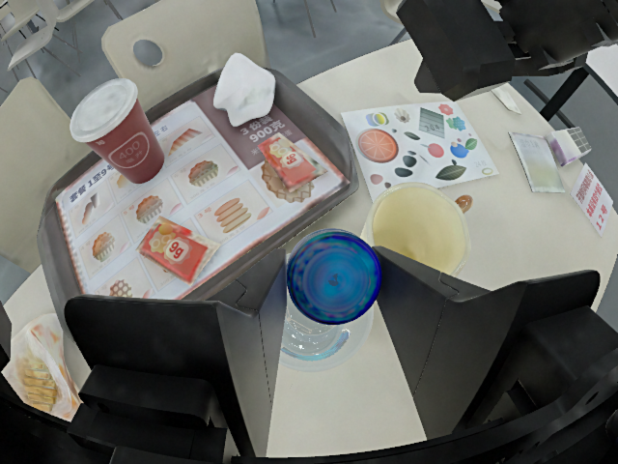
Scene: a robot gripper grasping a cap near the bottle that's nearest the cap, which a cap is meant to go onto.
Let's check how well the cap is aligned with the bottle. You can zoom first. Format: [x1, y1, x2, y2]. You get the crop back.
[240, 190, 440, 390]
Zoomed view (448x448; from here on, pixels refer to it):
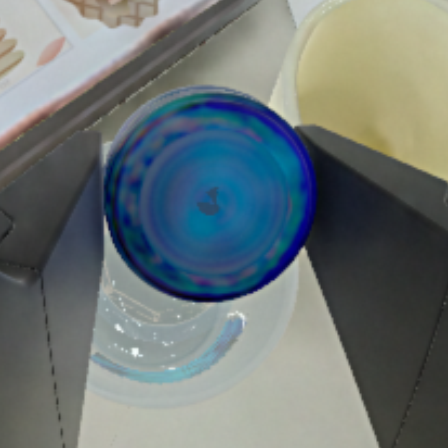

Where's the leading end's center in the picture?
(200, 182)

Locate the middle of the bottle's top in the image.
(165, 243)

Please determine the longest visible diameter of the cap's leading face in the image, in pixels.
194 px

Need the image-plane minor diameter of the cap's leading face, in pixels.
187 px

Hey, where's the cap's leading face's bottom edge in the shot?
(196, 275)

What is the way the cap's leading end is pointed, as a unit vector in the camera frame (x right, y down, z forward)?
[-0.06, -0.06, 1.00]

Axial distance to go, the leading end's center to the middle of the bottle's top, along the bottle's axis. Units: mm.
Unclear from nearly end-on: about 5 to 18 mm. A side view would settle it.

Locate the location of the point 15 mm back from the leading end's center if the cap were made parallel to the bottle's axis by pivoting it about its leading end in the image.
(210, 160)

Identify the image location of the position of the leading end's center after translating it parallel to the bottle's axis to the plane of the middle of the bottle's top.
(196, 193)

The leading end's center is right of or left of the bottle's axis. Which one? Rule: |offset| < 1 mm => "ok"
right

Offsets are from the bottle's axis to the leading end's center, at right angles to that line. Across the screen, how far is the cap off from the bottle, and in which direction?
5.5 mm to the right

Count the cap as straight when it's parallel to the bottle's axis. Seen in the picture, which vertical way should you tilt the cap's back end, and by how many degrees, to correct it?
Up, 23°

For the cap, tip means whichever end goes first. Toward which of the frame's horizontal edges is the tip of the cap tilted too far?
Toward the top edge

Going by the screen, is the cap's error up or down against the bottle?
The error is up on the screen.

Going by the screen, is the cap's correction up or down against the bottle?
The correction is down on the screen.

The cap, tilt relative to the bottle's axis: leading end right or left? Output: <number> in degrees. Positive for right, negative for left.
-2
